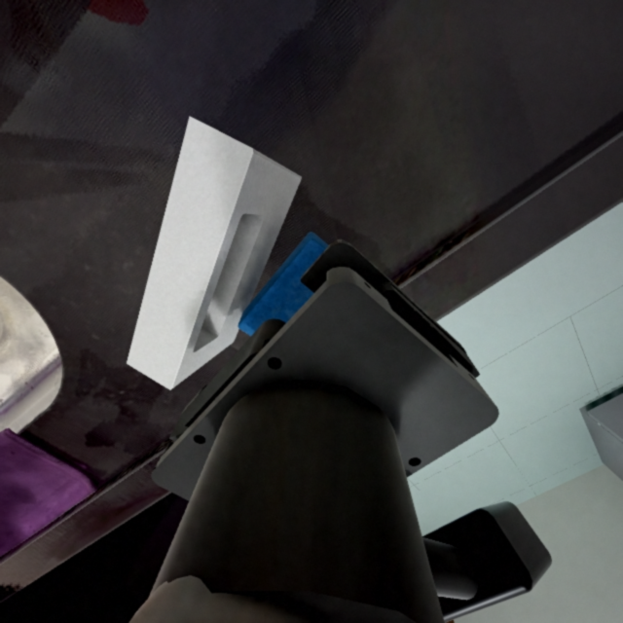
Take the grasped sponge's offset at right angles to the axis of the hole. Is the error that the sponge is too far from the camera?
Yes

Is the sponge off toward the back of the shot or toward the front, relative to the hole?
Toward the back

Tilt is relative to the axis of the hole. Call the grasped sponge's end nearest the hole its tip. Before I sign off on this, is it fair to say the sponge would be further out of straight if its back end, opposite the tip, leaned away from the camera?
Yes

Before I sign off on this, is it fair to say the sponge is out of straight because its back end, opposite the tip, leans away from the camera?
Yes

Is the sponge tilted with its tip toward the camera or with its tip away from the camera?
It's tilted 24° with its tip toward the camera.

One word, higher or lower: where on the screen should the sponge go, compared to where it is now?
lower

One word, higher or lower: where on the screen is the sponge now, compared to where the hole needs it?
higher

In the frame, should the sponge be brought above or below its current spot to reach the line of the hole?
Below

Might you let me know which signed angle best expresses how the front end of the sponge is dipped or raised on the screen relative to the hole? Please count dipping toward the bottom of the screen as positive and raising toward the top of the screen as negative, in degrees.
-7°

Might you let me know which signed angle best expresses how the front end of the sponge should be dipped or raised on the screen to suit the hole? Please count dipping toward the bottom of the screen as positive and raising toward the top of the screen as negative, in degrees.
+7°

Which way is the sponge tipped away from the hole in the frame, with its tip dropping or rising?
rising
